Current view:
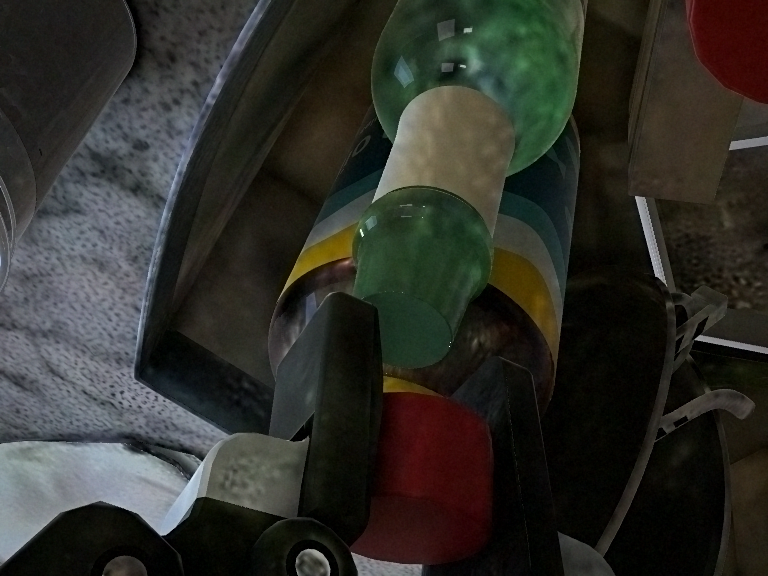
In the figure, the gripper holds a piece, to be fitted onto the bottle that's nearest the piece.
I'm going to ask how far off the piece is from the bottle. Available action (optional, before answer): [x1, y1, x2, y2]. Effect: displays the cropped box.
[230, 120, 670, 560]
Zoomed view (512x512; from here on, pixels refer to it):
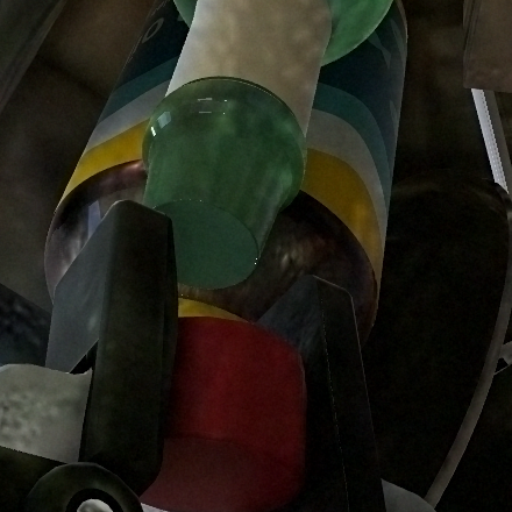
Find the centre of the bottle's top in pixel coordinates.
(196, 246)
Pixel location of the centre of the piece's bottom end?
(210, 365)
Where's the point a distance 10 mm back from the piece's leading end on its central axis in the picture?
(202, 441)
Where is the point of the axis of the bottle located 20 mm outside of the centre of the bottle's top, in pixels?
(163, 357)
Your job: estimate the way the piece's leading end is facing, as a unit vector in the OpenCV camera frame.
[0.11, -0.78, 0.61]
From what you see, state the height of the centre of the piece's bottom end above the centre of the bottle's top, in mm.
22
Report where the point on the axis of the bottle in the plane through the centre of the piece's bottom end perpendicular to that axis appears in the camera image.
(160, 367)
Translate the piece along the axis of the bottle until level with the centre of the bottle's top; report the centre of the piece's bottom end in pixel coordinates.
(241, 242)
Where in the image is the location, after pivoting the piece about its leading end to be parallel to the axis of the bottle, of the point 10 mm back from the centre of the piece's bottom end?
(192, 433)
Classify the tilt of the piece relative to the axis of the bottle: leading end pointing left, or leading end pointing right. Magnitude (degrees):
8° left
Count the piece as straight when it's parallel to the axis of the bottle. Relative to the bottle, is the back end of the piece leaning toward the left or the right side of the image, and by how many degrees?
Toward the right side, 8 degrees
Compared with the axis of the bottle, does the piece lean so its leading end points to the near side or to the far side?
near side
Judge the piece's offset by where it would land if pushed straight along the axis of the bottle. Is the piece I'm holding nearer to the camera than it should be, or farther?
It's nearer than it should be.
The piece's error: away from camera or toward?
Toward the camera.
